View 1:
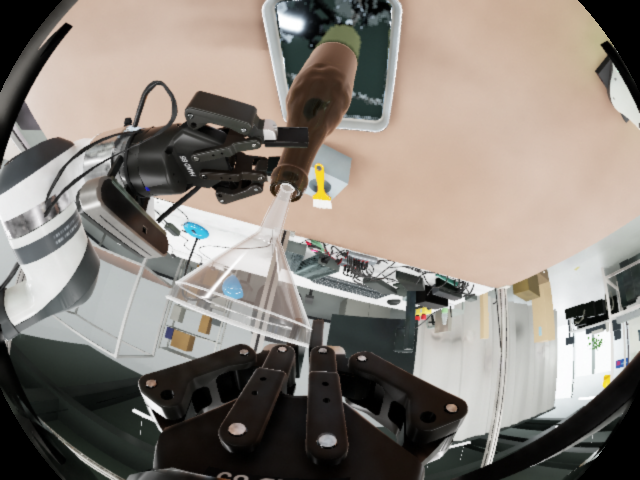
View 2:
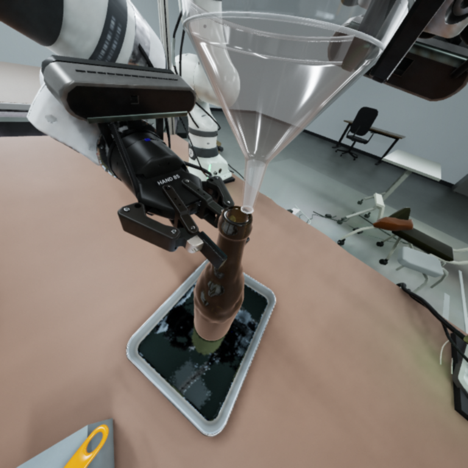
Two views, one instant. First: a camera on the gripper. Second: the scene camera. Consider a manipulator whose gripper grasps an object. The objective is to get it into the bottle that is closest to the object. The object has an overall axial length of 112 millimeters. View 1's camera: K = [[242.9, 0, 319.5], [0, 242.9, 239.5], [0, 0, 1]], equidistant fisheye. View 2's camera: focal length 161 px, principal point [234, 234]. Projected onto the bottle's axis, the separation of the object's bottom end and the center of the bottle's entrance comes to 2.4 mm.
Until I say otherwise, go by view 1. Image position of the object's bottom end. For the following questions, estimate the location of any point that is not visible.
[287, 187]
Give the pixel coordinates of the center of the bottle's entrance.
[285, 192]
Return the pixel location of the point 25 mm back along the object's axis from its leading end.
[277, 212]
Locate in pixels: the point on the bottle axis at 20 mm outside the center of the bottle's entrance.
[279, 211]
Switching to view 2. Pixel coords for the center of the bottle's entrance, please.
[237, 215]
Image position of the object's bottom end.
[246, 210]
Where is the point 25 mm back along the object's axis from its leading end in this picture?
[251, 185]
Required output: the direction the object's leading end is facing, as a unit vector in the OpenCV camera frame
[-0.11, 0.72, 0.68]
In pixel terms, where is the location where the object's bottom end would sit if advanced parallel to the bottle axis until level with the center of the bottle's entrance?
[246, 212]
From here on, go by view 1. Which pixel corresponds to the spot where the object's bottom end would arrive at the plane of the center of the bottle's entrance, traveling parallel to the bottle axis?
[288, 185]
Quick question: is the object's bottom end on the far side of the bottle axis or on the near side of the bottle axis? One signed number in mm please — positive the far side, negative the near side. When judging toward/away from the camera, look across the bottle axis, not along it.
-10.4
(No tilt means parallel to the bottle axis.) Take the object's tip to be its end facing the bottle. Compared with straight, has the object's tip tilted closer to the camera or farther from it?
Closer to the camera.
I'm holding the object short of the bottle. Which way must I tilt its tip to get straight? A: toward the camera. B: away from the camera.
B
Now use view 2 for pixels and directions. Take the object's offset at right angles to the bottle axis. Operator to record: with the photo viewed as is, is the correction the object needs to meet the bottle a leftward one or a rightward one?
Leftward
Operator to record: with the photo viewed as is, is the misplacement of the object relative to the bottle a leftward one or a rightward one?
Rightward
